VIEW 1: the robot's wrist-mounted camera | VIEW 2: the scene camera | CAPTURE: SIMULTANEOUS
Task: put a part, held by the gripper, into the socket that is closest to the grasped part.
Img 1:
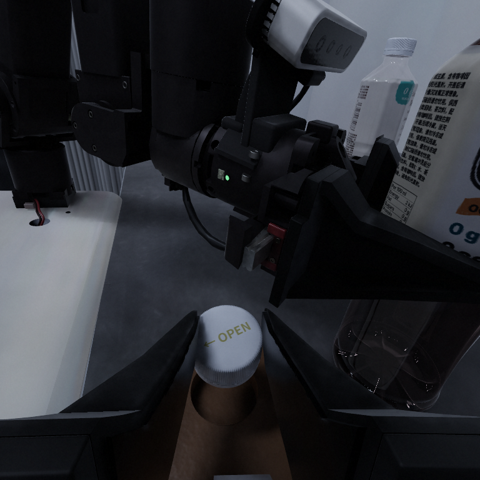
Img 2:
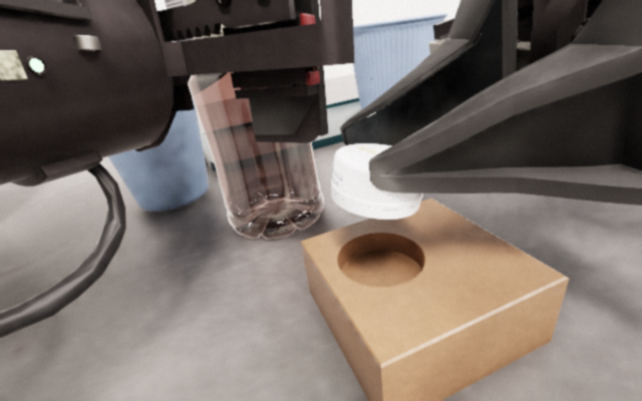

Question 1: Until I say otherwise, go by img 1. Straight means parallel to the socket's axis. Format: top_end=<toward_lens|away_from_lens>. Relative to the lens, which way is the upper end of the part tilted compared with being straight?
top_end=toward_lens
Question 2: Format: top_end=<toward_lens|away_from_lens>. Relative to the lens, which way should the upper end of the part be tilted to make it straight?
top_end=away_from_lens
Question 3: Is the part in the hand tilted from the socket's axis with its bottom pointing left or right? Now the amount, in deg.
0°
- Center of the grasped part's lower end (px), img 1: (226, 352)
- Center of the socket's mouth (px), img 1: (224, 388)
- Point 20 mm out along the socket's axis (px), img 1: (226, 362)
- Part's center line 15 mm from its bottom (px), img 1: (226, 334)
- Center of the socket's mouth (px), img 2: (380, 256)
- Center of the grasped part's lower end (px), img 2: (374, 198)
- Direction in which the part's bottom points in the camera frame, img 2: [-0.07, 0.90, 0.44]
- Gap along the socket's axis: 25.6 mm
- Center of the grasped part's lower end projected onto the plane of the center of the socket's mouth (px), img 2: (377, 258)
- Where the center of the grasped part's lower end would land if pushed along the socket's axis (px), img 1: (223, 386)
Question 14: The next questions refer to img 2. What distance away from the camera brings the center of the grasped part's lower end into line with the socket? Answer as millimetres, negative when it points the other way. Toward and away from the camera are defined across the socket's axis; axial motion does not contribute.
0.8
